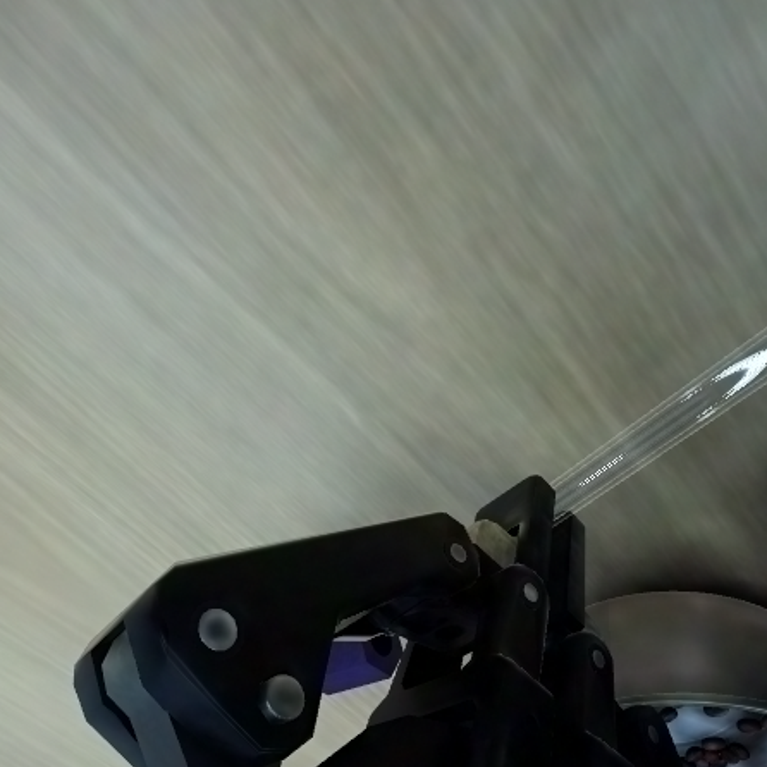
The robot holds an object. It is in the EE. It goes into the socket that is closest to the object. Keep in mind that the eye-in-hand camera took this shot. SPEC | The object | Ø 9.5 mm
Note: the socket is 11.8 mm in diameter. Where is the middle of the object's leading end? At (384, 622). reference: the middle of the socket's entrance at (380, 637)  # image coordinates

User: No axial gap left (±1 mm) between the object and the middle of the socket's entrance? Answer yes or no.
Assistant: no
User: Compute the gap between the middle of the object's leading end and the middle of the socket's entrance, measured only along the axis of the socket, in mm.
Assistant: 4.2 mm
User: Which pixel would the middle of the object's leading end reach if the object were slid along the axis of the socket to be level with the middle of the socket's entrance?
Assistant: (372, 626)
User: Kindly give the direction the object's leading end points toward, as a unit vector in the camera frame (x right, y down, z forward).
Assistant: [-0.69, 0.54, 0.47]
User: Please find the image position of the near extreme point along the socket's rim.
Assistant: (370, 640)
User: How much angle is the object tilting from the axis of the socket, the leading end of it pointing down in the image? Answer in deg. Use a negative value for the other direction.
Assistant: 14
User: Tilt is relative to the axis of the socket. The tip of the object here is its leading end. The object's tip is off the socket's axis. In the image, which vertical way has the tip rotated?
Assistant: Down
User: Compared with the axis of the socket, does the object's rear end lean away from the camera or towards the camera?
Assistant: towards
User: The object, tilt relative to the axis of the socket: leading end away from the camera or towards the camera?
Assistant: away
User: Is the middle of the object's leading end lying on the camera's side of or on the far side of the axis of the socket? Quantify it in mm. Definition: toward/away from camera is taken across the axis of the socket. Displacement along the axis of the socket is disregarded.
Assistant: camera's side, 2.5 mm
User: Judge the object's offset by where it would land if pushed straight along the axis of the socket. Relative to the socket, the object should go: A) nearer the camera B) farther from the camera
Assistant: B
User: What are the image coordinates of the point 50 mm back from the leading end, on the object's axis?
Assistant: (514, 531)
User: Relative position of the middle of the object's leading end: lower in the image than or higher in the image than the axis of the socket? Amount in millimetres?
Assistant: higher, 3.9 mm
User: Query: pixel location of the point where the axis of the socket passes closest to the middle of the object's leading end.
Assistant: (392, 633)
